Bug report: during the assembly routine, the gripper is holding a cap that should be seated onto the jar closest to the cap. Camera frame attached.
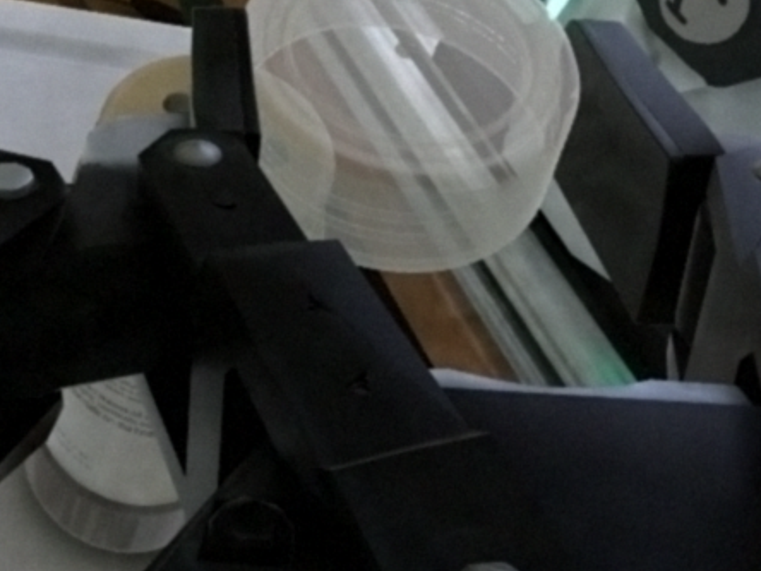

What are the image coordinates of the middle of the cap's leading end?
(386, 136)

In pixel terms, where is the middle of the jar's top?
(218, 137)

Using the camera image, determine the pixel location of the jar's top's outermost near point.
(180, 226)

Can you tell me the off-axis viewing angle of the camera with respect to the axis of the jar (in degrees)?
43

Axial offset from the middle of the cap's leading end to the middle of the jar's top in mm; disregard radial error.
26.4 mm

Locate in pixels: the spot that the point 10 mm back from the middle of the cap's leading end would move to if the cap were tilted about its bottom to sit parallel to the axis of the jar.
(407, 86)

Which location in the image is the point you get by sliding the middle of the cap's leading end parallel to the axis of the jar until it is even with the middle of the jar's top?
(337, 251)

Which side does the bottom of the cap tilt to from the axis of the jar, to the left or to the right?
right

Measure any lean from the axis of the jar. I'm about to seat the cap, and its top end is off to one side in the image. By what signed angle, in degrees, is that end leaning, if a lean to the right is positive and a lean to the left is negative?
-7°

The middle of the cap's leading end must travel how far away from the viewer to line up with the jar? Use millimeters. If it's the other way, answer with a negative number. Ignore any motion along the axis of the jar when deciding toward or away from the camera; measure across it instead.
13.3

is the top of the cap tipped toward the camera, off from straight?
yes

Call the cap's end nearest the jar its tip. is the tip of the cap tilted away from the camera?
yes
